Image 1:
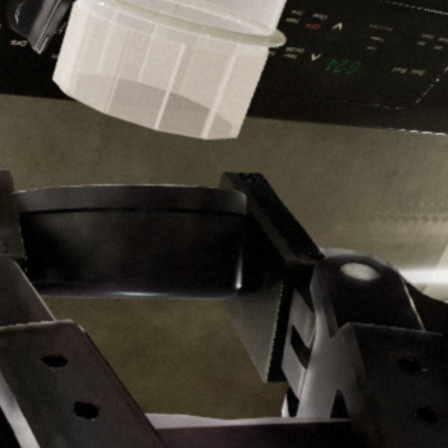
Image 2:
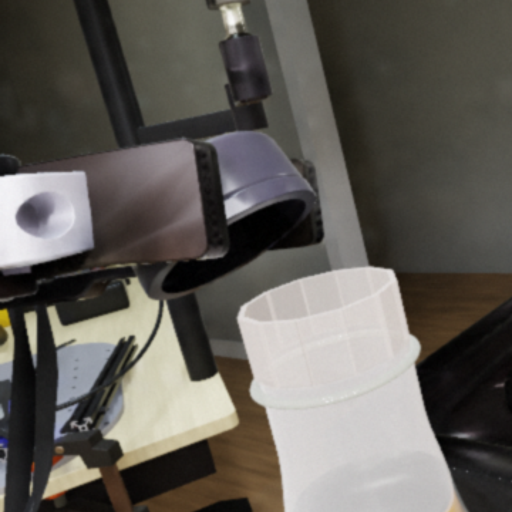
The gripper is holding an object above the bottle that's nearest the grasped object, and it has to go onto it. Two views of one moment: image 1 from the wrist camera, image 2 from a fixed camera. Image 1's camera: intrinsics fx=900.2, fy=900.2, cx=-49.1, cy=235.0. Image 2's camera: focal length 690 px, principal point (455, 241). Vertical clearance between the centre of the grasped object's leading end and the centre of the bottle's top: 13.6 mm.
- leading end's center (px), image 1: (122, 195)
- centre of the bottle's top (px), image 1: (146, 102)
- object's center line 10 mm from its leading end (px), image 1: (123, 252)
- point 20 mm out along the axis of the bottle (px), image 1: (113, 200)
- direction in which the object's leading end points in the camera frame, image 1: [0.01, -1.00, 0.04]
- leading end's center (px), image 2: (237, 247)
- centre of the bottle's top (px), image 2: (318, 292)
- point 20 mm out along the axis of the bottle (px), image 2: (296, 205)
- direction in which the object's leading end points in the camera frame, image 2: [0.58, 0.81, -0.08]
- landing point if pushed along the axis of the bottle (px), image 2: (253, 305)
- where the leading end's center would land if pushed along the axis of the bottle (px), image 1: (147, 123)
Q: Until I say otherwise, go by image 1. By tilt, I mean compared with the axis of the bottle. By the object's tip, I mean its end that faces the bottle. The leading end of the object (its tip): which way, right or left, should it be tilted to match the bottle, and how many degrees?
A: Right, 18°
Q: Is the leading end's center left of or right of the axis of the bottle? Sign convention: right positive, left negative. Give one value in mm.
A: 1
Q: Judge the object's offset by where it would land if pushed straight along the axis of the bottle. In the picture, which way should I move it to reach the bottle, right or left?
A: left
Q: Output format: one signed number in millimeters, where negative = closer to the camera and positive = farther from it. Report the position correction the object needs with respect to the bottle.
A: 15
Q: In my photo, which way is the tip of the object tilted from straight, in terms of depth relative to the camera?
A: Away from the camera
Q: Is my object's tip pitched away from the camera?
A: Yes.
